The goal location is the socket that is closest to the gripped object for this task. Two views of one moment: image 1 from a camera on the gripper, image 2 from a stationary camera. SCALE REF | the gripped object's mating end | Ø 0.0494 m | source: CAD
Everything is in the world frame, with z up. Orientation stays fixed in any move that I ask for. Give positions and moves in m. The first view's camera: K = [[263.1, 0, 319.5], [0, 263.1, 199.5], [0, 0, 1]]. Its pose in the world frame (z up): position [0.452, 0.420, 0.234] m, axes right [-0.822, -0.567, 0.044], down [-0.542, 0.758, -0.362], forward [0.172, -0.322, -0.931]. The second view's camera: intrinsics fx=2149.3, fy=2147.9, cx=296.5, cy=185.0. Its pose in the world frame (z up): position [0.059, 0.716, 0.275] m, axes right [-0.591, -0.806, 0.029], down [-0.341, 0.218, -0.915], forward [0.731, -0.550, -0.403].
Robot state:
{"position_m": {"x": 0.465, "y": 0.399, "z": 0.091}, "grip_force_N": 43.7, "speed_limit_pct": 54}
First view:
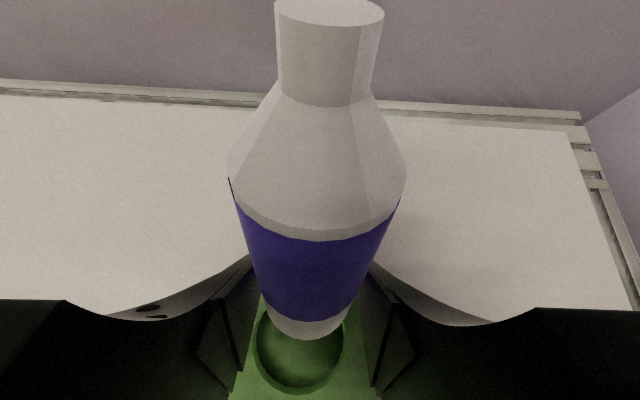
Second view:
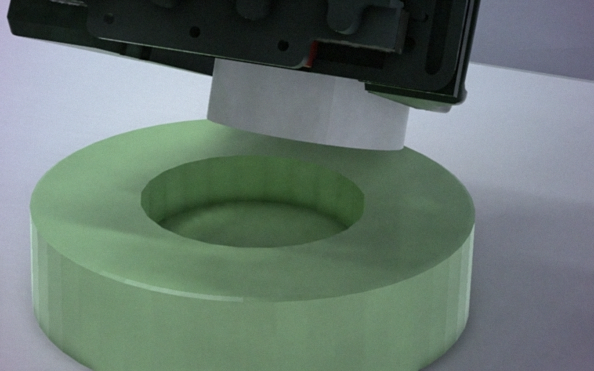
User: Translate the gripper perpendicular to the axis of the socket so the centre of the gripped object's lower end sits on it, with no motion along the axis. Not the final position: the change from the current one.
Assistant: {"x": -0.011, "y": 0.023, "z": 0.000}
